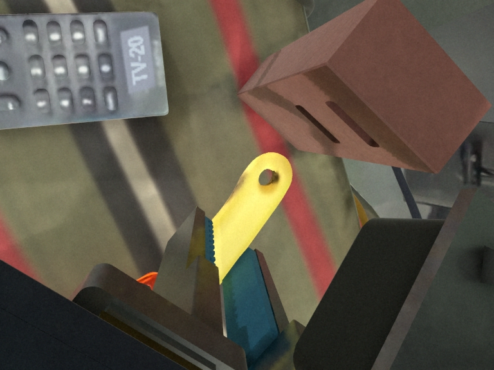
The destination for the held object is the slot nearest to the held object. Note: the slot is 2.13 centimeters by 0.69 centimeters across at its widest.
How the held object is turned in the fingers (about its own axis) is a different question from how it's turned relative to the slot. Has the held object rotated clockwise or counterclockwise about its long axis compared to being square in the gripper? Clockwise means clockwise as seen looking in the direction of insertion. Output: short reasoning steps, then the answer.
Across its leading end, its midline runs from [275, 149] to [292, 163]
Square in the fingers, that would run from [273, 148] to [294, 164]
So it's rolled about 17° clockwise
=> clockwise
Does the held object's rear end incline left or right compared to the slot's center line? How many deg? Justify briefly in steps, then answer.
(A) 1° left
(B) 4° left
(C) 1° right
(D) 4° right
Leading end at [283, 156]
30 mm back along its center line: [235, 225]
If it were straight, that would be at [231, 221]
The difference has a component of 5.8 px right
At about 2.81 px/mm, that's 5.8 / 2.81 = 2.1 mm
Its rear end leans asin(2.1 / 30) = 4° that way, so its leading end points left
=> D
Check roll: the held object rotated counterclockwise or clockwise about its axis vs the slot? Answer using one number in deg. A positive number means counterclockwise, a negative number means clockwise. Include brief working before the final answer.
Across its leading end, its midline runs from [275, 149] to [292, 163]
Matched to the slot, that would run from [273, 148] to [293, 164]
So it's rolled about 16° clockwise
=> -16
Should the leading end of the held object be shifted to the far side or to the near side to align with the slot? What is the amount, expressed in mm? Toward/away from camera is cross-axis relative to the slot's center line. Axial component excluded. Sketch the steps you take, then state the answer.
Leading end at [283, 156], slot at [317, 124]
Gap along the axis ≈ 17.1 mm
Pushed straight in, it lands at [313, 119]
Its miss has a component of 1.1 px to the near side
Scale that way ≈ 0.71 px/mm
Offset = 1.1 / 0.71 = 1.5 mm
=> far side, 1.5 mm
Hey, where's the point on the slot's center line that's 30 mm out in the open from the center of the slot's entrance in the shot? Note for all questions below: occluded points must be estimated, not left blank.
[266, 188]
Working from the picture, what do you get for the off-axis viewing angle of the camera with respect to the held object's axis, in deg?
82°
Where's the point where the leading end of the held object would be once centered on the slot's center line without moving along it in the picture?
[288, 161]
